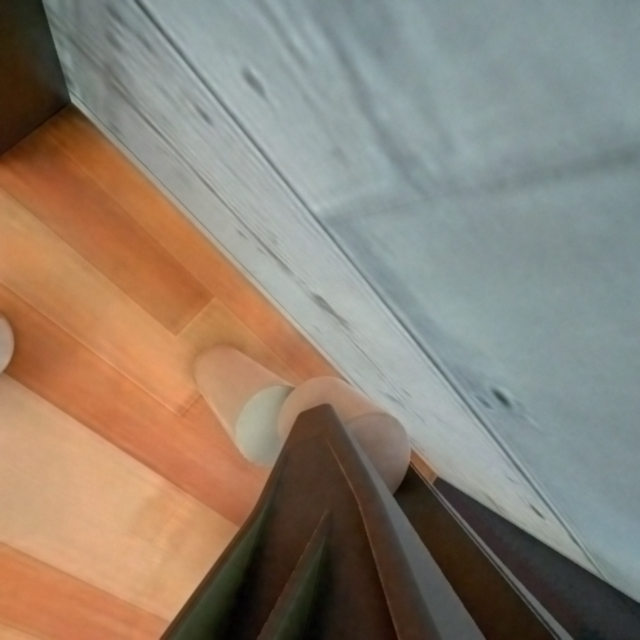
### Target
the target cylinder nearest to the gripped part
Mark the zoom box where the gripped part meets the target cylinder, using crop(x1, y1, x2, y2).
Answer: crop(180, 300, 410, 530)
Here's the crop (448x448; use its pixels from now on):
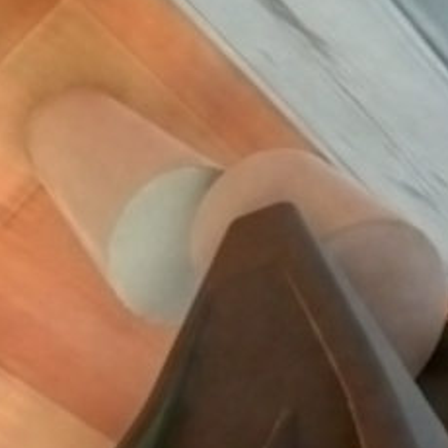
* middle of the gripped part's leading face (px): [273, 231]
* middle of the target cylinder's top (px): [188, 245]
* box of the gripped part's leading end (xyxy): [190, 147, 348, 311]
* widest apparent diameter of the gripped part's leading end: 176 px
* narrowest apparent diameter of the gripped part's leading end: 145 px
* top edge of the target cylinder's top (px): [187, 165]
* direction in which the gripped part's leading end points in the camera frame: [-0.39, -0.18, 0.90]
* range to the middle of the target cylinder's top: 14.0 cm
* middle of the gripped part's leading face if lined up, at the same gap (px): [221, 277]
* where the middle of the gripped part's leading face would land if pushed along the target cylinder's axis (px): [235, 204]

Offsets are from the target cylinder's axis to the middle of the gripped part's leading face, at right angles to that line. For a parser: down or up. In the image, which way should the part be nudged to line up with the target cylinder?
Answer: down

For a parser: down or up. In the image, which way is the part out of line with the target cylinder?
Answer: up

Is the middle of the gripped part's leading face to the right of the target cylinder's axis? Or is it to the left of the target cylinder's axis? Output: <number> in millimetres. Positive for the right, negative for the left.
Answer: 9

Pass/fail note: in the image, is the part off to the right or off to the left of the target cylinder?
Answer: Off to the right

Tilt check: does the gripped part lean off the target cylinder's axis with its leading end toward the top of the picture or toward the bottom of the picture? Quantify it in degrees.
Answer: up, 5°

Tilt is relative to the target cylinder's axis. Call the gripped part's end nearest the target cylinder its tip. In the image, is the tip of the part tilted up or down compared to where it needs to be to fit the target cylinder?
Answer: up

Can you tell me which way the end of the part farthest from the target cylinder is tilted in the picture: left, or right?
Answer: Left

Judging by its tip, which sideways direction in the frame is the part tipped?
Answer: Right
